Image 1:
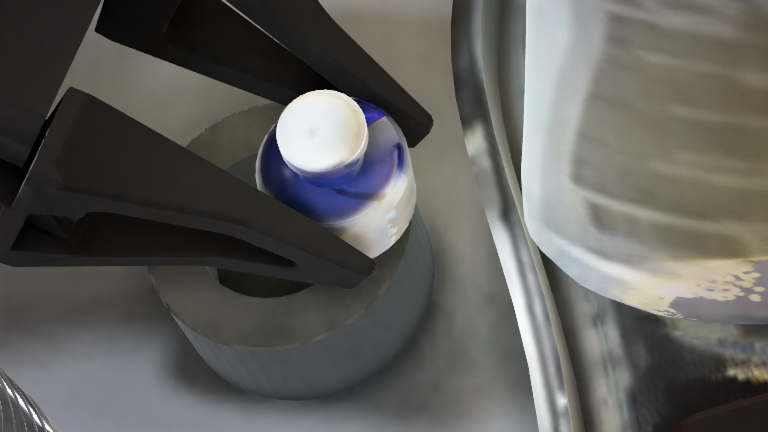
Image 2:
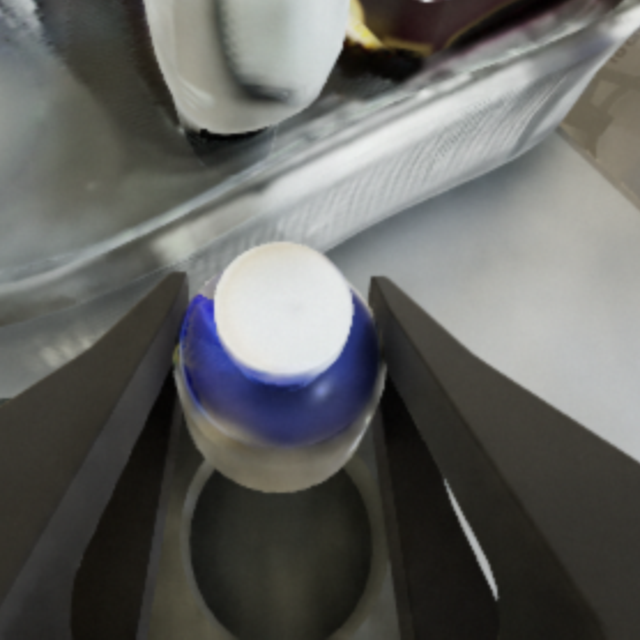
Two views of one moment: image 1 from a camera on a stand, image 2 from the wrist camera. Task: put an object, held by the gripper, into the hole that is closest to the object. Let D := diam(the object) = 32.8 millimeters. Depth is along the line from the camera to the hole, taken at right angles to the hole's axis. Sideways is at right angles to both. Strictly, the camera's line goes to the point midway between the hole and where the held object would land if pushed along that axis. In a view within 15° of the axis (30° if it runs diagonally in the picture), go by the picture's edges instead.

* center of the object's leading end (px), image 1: [341, 197]
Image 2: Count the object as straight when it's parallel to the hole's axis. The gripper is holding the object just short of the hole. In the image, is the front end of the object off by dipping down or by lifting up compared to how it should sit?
down
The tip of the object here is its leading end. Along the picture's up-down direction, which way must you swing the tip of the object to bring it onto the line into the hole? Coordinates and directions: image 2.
Upward
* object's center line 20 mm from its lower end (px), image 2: [282, 342]
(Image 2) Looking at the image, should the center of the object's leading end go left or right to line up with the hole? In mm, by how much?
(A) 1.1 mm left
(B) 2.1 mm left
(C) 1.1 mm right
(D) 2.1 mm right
D
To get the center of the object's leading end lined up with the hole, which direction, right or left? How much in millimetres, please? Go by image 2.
right, 2.1 mm
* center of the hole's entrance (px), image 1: [275, 221]
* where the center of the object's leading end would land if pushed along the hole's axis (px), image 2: [273, 412]
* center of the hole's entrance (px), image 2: [285, 529]
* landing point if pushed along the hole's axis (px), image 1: [359, 234]
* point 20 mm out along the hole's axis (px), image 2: [290, 519]
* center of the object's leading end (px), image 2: [276, 387]
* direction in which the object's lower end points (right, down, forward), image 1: [0.12, 0.39, 0.91]
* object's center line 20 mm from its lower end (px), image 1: [328, 158]
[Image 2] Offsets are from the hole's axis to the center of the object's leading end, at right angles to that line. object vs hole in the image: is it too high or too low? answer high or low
high
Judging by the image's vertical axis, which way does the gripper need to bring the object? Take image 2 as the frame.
Down
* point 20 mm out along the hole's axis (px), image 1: [254, 183]
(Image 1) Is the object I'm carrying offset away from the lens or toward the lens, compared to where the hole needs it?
It's offset toward the lens.
